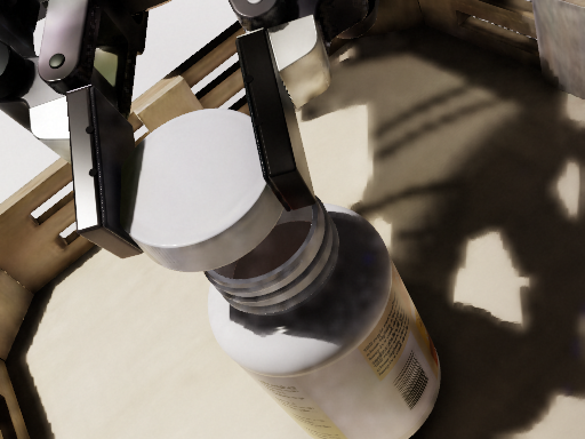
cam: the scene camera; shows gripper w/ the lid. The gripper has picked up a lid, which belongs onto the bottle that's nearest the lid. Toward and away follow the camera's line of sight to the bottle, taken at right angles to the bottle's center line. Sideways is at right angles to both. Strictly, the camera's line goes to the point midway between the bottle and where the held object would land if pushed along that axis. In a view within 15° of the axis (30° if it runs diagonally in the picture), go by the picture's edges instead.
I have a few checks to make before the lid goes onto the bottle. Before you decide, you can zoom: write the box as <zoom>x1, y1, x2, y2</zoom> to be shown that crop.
<zoom>140, 70, 420, 350</zoom>
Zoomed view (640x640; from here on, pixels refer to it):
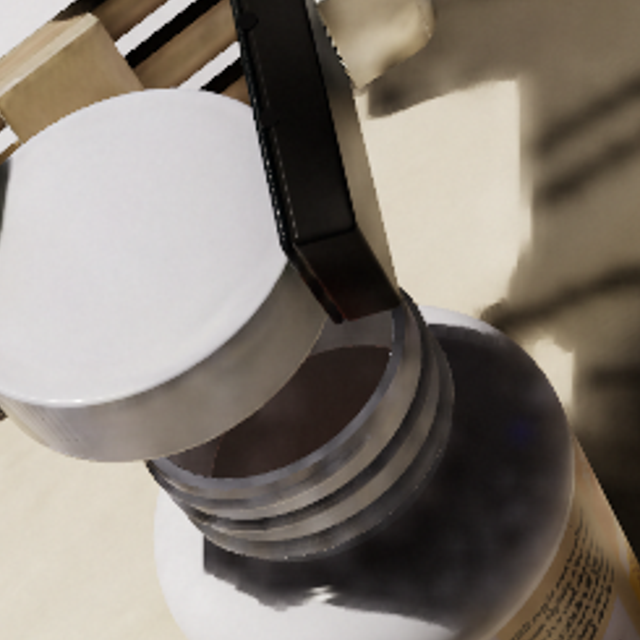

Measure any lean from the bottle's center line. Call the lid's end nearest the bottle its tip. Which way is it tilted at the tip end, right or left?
left

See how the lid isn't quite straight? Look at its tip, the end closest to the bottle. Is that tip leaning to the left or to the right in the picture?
Left

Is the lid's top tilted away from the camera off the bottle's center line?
no
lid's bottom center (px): (158, 298)
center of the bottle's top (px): (266, 362)
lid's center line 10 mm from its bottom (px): (121, 243)
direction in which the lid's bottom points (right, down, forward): [0.28, 0.54, 0.80]
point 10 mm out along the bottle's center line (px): (227, 308)
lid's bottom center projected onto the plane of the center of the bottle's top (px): (224, 385)
